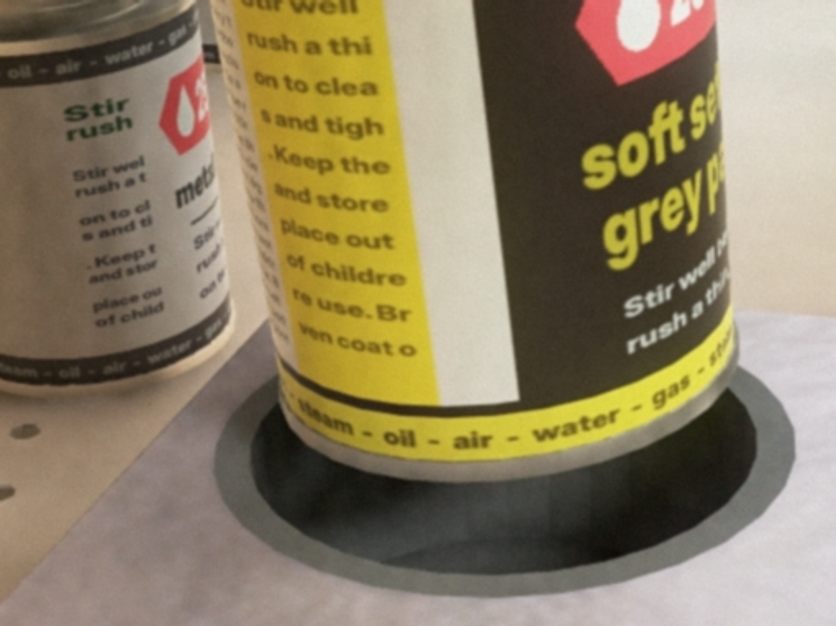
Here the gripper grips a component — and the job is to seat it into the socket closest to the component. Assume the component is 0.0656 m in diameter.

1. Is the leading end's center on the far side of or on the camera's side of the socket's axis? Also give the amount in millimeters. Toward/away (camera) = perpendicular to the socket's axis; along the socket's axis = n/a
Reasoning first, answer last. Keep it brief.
Leading end at (505, 365), socket at (498, 437)
Gap along the axis ≈ 8.3 mm
Pushed straight in, it lands at (507, 416)
Its miss has a component of 21.0 px away from the camera
Scale that way ≈ 3.32 px/mm
Offset = 21.0 / 3.32 = 6.3 mm
Answer: 6.3 mm to the far side
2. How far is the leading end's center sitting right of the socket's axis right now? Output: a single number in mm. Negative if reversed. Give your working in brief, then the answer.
Leading end at (505, 365), socket at (498, 437)
Gap along the axis ≈ 8.3 mm
Pushed straight in, it lands at (507, 416)
Its miss has a component of 9.2 px right
Scale that way ≈ 6.97 px/mm
Offset = 9.2 / 6.97 = 1.3 mm
Answer: 1.3
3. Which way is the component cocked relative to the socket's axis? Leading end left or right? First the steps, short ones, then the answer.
Leading end at (505, 365)
50 mm back along its center line: (464, 26)
If it were straight, that would be at (492, 23)
The difference has a component of 28.8 px left
At about 7.71 px/mm, that's 28.8 / 7.71 = 3.7 mm
Its tail end leans asin(3.7 / 50) = 4° that way, so its leading end points right
Answer: Right
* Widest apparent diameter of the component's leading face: 463 px
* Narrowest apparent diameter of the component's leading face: 207 px
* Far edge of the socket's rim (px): (494, 328)
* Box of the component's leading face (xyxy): [280, 269, 740, 482]
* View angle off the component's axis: 63 degrees
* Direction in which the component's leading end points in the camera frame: [0.17, 0.86, 0.48]
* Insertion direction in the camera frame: [0.10, 0.86, 0.49]
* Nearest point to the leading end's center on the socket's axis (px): (496, 386)
